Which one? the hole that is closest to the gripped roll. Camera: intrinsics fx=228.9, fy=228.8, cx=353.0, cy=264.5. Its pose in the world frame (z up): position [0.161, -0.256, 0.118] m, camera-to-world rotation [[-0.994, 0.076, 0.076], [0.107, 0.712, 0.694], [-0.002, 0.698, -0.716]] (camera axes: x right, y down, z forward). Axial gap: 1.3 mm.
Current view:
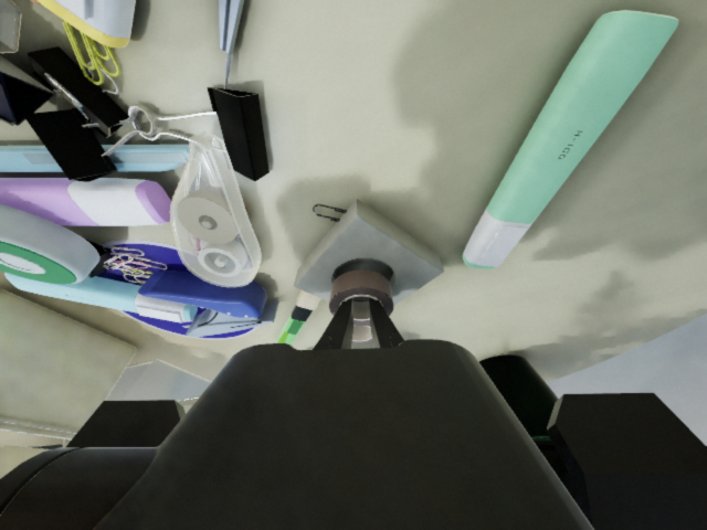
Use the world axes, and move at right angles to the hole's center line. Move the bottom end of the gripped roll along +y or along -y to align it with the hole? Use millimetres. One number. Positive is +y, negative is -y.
-7.8
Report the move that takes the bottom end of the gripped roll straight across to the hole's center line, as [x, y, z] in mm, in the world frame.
[-2.2, -7.8, 0.0]
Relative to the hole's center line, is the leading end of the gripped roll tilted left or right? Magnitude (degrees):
right, 1°
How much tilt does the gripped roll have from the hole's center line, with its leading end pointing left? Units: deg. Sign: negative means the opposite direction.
-1
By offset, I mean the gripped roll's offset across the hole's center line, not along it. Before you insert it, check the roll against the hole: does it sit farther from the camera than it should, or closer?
Farther
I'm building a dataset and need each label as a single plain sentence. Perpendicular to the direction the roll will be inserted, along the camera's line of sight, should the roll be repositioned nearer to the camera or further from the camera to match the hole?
It should be repositioned nearer to the camera.
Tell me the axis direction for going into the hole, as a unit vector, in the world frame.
[0.00, 0.00, -1.00]
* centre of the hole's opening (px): (363, 281)
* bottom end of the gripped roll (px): (361, 290)
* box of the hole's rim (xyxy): [331, 258, 395, 300]
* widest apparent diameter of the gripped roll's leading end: 60 px
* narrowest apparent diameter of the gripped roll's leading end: 39 px
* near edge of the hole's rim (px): (362, 258)
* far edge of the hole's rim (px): (363, 300)
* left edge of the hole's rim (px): (331, 282)
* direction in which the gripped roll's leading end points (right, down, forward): [0.02, -0.69, 0.73]
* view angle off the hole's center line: 48°
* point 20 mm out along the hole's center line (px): (364, 306)
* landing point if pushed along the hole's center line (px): (361, 289)
